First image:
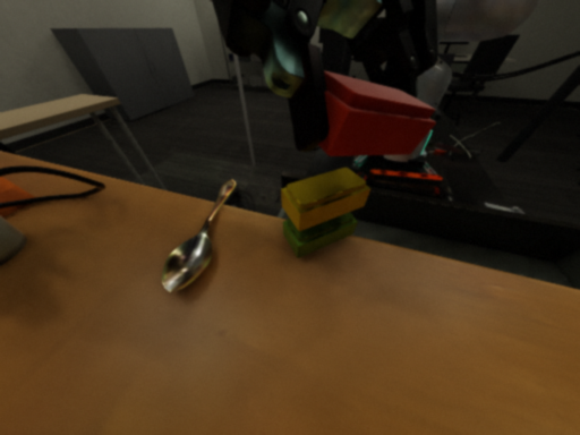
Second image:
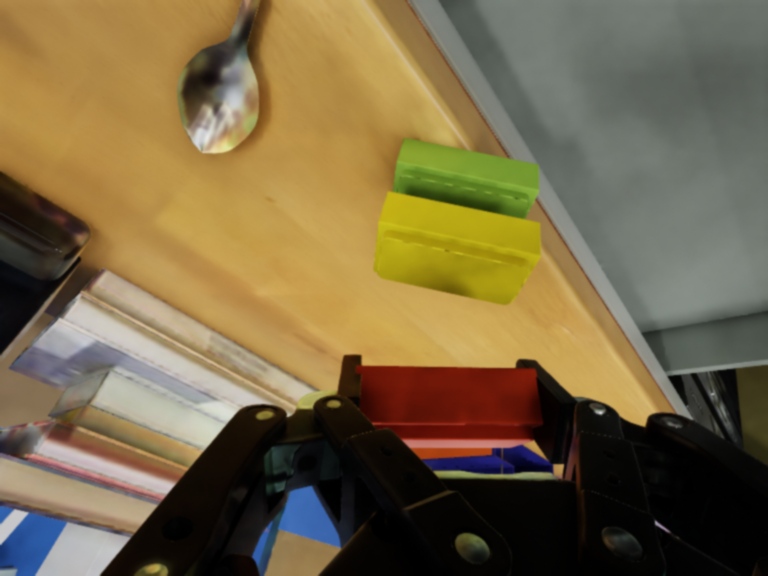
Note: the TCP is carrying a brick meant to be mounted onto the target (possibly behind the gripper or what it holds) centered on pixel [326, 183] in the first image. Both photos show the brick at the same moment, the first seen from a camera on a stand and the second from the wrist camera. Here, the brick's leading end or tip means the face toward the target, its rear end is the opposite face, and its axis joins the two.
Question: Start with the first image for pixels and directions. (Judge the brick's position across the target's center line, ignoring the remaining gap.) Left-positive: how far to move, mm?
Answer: 13.2 mm
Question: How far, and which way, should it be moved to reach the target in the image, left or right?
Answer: 13.2 mm left
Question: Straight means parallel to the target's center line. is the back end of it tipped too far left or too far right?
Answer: right
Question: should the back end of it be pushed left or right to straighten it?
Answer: left
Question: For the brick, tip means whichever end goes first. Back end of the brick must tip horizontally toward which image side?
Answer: Left
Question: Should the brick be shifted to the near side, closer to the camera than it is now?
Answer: No
